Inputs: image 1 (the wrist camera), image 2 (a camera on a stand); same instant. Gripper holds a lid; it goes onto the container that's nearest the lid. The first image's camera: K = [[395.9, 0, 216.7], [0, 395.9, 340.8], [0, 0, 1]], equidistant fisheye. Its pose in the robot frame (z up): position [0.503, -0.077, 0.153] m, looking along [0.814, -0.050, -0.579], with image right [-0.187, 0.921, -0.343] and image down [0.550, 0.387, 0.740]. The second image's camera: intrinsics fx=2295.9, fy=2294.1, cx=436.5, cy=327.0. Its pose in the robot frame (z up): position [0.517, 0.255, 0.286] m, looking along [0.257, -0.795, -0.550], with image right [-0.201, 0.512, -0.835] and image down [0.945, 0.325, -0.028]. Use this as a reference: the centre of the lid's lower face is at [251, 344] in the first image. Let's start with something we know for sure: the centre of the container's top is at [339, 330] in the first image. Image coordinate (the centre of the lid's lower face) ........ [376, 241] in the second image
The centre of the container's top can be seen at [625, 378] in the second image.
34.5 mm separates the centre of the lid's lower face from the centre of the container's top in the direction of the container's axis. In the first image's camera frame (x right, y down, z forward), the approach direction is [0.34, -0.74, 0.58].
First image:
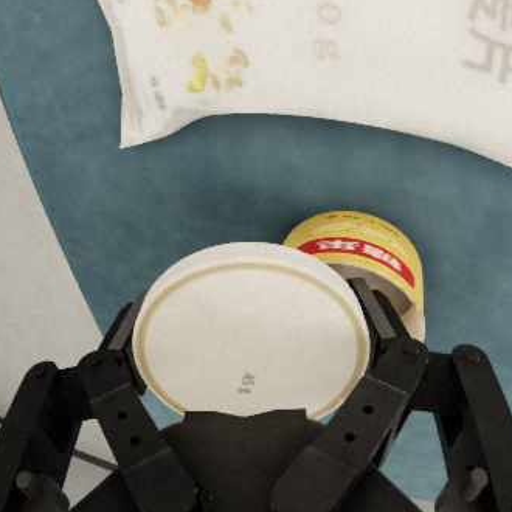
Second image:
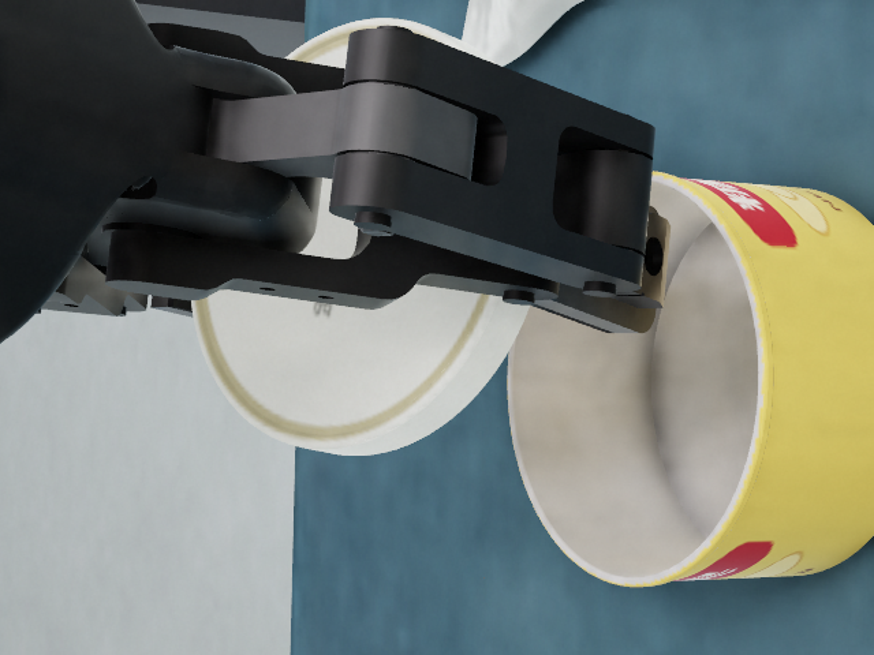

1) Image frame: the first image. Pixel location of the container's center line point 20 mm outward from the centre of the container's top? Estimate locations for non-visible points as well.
[331, 367]
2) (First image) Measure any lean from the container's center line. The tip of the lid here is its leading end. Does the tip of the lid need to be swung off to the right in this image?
Yes.
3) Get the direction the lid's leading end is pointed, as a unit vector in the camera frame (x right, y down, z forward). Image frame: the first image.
[0.09, -0.66, 0.75]
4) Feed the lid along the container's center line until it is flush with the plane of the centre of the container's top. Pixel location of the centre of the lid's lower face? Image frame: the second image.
[537, 250]
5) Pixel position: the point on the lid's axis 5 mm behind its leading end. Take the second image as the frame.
[357, 235]
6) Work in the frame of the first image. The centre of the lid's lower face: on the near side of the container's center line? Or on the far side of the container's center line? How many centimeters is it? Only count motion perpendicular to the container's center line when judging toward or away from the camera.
1.9 cm to the near side
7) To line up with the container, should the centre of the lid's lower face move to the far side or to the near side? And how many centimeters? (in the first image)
1.9 cm to the far side
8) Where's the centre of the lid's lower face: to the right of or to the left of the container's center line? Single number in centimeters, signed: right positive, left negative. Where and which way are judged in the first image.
-3.0
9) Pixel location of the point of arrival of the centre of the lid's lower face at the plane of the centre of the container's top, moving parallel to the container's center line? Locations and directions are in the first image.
[277, 277]
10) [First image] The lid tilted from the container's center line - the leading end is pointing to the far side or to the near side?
Far side
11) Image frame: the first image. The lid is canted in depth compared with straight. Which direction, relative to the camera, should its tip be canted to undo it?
Toward the camera
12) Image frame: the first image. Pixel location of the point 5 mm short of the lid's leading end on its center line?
[250, 355]
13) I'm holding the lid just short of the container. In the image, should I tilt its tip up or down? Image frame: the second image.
Up
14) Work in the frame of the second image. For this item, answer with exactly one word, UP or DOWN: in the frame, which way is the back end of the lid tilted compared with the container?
UP
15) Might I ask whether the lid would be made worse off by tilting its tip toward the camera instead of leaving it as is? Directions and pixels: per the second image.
No
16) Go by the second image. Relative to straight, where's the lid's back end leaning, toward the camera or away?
It's leaning toward the camera.
